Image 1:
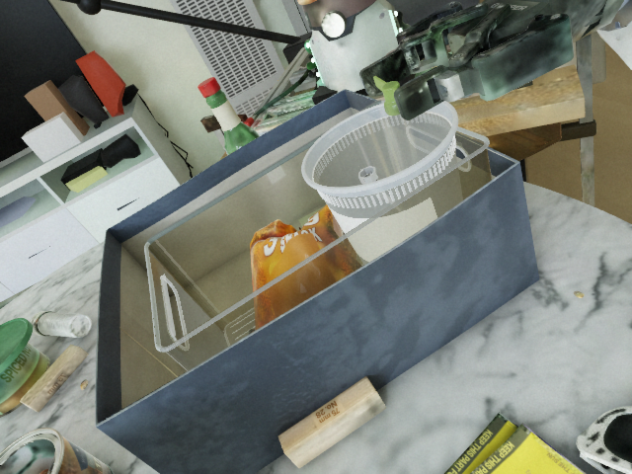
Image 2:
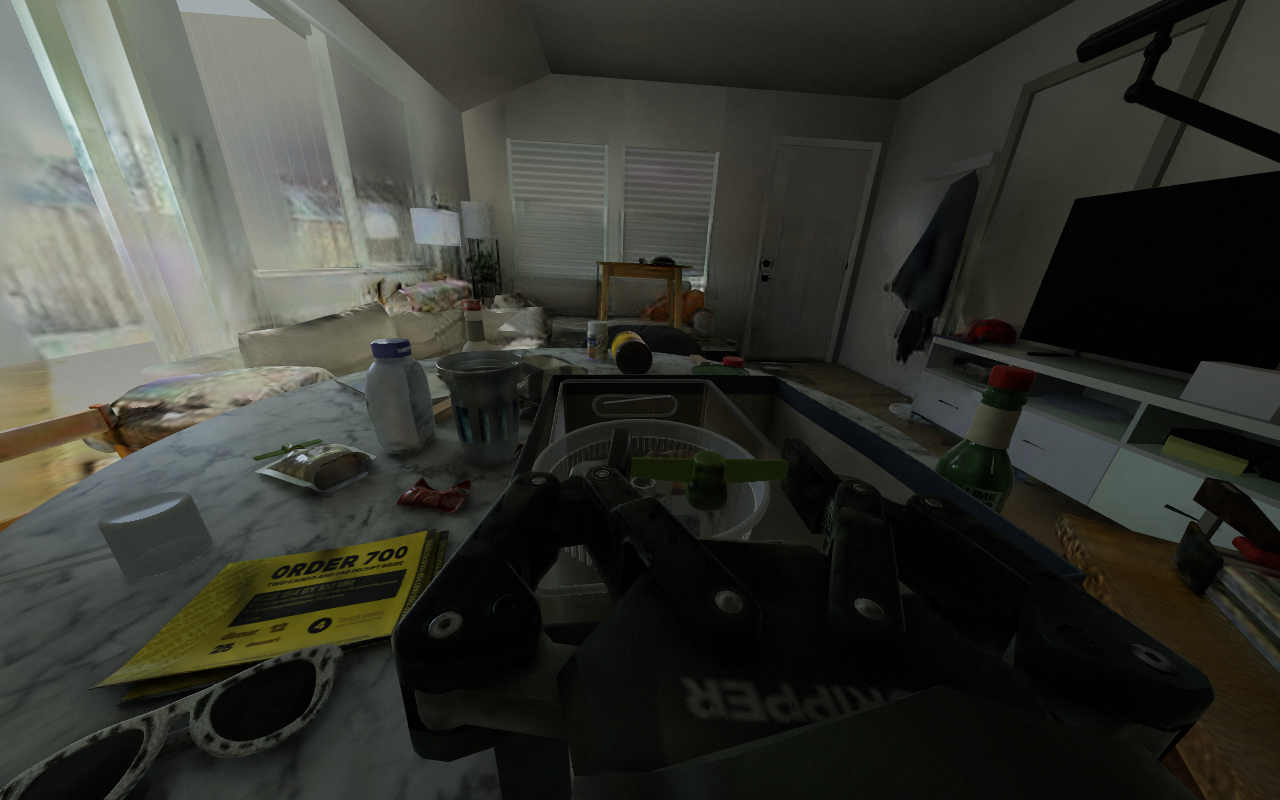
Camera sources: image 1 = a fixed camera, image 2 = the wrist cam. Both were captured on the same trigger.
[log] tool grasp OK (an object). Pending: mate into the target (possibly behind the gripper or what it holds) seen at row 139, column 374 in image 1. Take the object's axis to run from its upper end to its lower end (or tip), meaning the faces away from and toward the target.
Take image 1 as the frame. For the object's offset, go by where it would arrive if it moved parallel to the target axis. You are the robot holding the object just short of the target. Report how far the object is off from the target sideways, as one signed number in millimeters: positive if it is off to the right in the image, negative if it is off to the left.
+22 mm

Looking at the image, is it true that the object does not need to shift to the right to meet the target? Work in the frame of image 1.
Yes

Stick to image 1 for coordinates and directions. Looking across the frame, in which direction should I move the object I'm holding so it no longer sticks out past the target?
To the left.

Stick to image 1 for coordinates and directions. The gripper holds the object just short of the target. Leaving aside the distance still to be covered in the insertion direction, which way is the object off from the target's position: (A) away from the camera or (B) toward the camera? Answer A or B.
A

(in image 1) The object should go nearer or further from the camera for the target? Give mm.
Nearer, 29 mm.

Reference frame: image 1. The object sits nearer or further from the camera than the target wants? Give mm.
Further, 29 mm.
